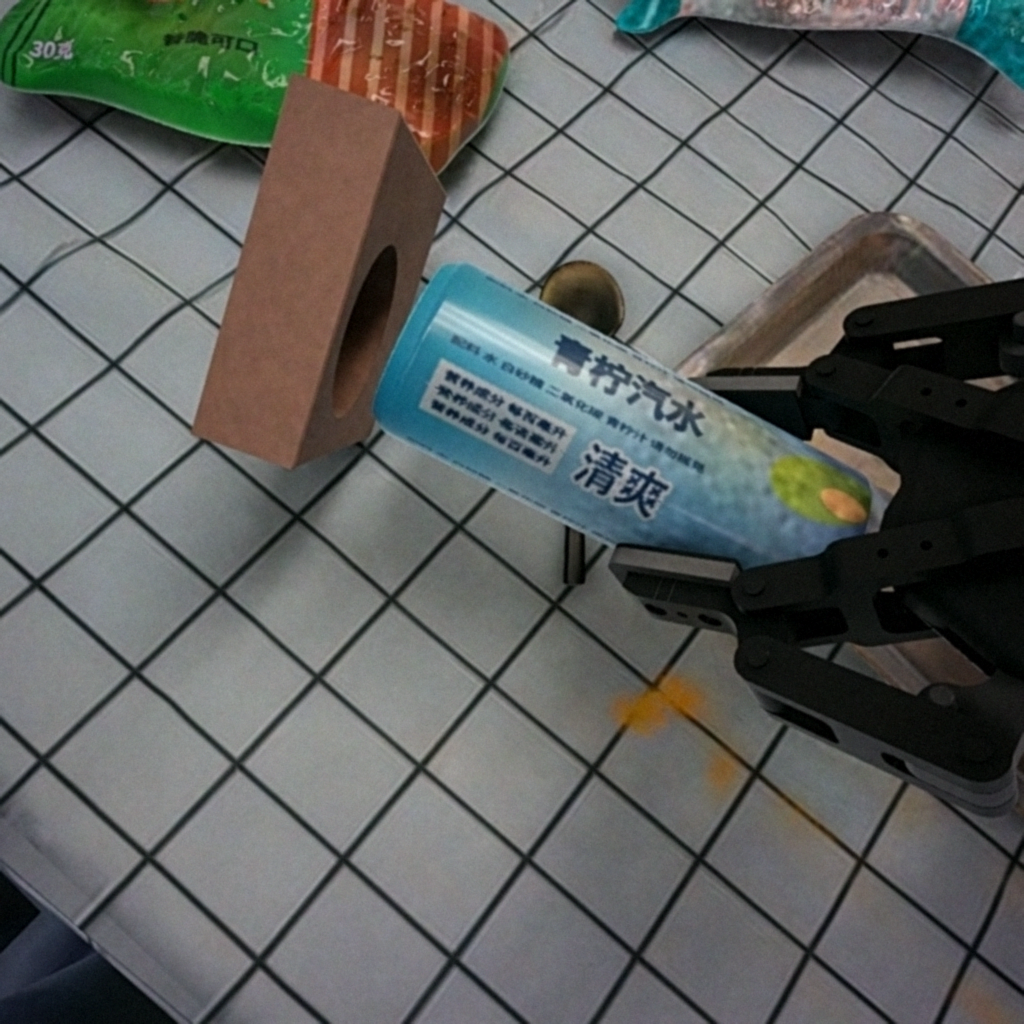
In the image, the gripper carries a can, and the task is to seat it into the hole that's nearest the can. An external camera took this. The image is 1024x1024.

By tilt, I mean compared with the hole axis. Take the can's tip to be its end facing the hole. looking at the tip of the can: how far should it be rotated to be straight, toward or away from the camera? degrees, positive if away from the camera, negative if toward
+3°

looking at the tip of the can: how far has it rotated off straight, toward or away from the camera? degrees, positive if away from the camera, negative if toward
-3°

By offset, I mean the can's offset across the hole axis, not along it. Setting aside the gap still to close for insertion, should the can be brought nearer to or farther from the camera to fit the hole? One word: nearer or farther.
farther

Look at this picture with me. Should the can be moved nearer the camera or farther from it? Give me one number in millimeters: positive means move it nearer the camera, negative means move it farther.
-18.6 mm

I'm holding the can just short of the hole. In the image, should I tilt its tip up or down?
Down

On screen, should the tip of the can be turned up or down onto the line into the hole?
down

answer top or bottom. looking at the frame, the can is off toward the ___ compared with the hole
top

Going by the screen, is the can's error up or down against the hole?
The error is up on the screen.
